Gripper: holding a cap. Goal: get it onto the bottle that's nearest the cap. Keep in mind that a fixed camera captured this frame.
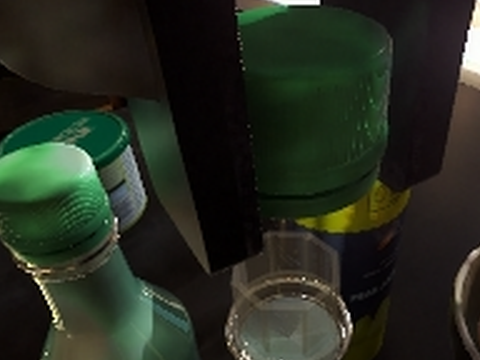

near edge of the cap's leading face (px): x=297, y=221
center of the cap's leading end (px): x=294, y=165
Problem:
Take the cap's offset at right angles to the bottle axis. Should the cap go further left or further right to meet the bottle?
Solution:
left
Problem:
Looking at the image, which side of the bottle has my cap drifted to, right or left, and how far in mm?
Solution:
Right, 2 mm
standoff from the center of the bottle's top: 23 mm
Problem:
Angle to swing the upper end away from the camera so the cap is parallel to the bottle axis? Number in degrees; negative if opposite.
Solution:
0.1
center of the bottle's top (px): x=285, y=267
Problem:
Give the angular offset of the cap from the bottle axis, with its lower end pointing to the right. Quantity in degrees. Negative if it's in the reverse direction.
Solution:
0.9
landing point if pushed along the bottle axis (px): x=297, y=270
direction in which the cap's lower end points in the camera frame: [0.04, 0.74, 0.67]
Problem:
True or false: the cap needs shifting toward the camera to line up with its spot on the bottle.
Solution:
False
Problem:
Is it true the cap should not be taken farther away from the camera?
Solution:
No
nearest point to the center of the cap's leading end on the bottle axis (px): x=280, y=161
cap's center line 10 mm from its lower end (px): x=291, y=103
